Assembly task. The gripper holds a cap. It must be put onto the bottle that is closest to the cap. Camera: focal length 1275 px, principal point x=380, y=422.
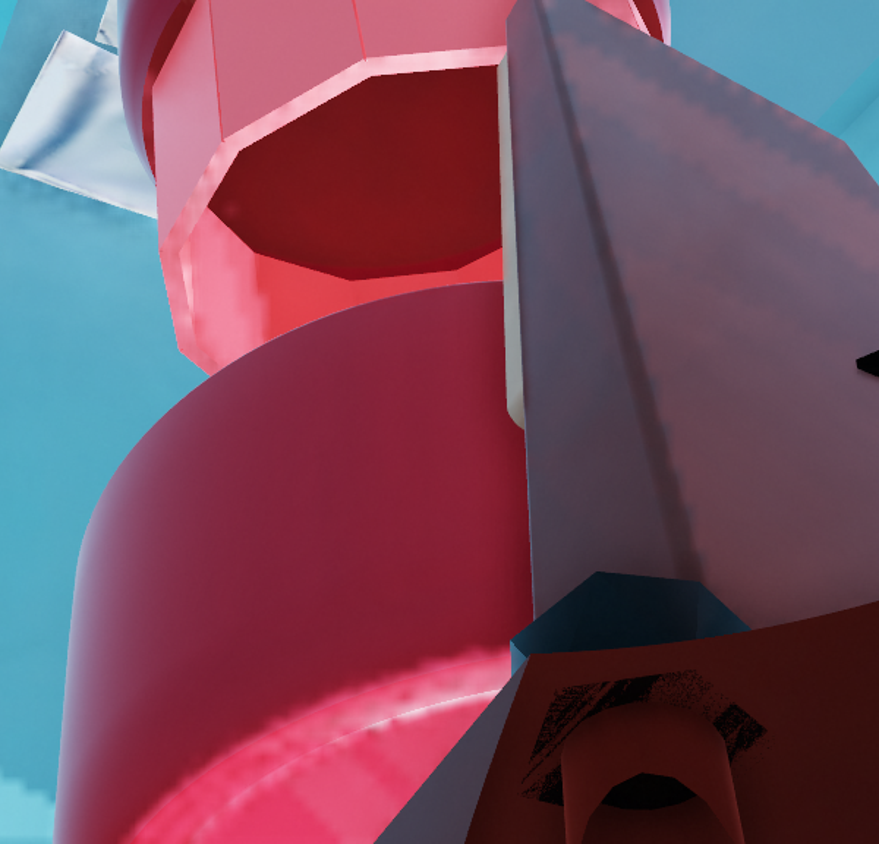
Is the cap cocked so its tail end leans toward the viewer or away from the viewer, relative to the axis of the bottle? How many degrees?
Toward, 13 degrees
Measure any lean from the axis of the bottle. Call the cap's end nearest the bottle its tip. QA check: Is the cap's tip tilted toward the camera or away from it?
The tip is tilted 13° away from the camera.
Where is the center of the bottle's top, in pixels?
x=440, y=275
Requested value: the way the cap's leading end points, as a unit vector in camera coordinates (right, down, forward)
[-0.10, -0.65, 0.75]
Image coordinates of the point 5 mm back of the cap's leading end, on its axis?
x=483, y=659
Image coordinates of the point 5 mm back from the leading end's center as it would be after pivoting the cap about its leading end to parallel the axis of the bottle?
x=484, y=668
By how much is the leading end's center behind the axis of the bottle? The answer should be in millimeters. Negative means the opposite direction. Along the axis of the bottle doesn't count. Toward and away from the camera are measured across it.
-0.8
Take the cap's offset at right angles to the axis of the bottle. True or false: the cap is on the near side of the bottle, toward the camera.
True
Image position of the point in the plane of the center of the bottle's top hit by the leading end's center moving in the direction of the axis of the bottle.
x=405, y=275
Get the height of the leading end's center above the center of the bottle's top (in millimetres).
27.9 mm
